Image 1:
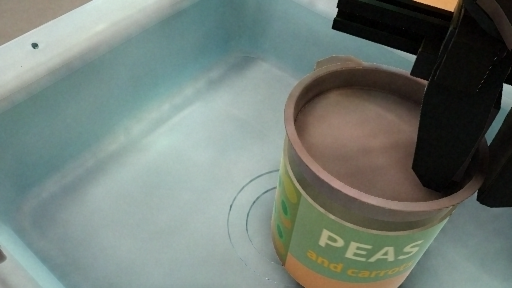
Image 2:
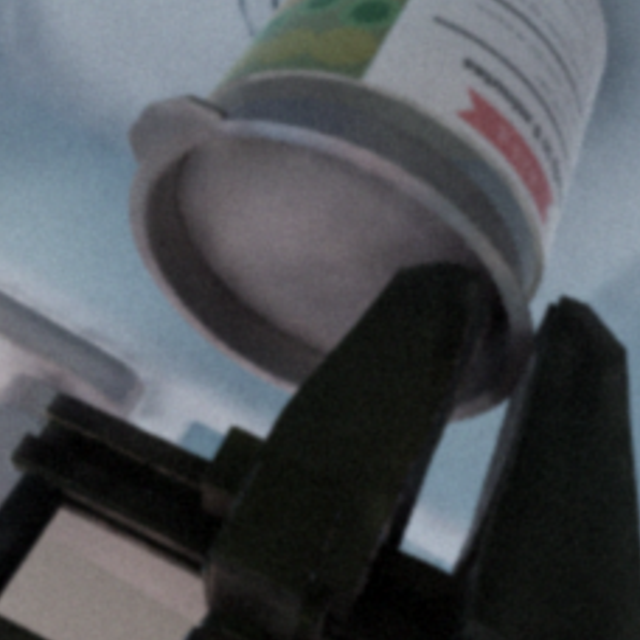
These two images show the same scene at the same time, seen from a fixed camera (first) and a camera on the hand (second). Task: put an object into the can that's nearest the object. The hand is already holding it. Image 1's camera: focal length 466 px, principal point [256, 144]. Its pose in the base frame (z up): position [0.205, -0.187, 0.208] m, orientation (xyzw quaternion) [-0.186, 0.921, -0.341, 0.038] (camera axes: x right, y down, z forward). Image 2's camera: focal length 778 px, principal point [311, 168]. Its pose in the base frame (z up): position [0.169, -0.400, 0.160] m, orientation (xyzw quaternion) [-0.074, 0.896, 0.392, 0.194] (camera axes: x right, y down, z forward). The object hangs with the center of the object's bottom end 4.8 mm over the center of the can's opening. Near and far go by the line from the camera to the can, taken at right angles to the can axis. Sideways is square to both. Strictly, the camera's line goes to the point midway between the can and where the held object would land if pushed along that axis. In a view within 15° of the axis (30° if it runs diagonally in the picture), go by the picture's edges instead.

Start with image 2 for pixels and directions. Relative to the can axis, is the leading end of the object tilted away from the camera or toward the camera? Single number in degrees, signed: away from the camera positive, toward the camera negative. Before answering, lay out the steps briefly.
If it were straight, the object would be seen about 56° from end-on
It's seen about 52° from end-on
Its rear end leans 56 - 52 = 4° toward the camera, so its leading end points away from the camera
=> 4
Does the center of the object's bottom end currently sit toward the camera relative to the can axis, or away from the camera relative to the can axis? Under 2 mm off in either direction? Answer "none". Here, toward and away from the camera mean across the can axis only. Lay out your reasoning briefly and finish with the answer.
Image 2: leading end at [340, 246], can at [351, 222]
Image 1: leading end at [376, 147], can at [373, 154]
Let g be the gap along the axis, d the offset away from image 2's camera, and s the offset to the right in image 2
s ≈ 0.1 mm
In image 2 it looks 4.3 mm out along the axis: 0.81 g + 0.59 d = 4.3
In image 1 it looks 2.6 mm out along the axis: 0.67 g - 0.73 d - 0.16 s = 2.6
Solving: g = 4.7 mm, d = 0.8 mm
=> none
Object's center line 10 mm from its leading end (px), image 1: [385, 126]
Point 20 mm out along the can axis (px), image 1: [389, 115]
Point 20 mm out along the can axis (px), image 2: [301, 318]
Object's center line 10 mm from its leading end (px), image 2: [316, 291]
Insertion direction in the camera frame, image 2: [0.41, -0.67, 0.62]
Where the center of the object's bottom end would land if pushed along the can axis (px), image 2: [351, 225]
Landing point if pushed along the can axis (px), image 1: [373, 156]
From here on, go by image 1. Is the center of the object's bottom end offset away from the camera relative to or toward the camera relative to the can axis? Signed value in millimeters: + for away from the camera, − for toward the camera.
-0.8
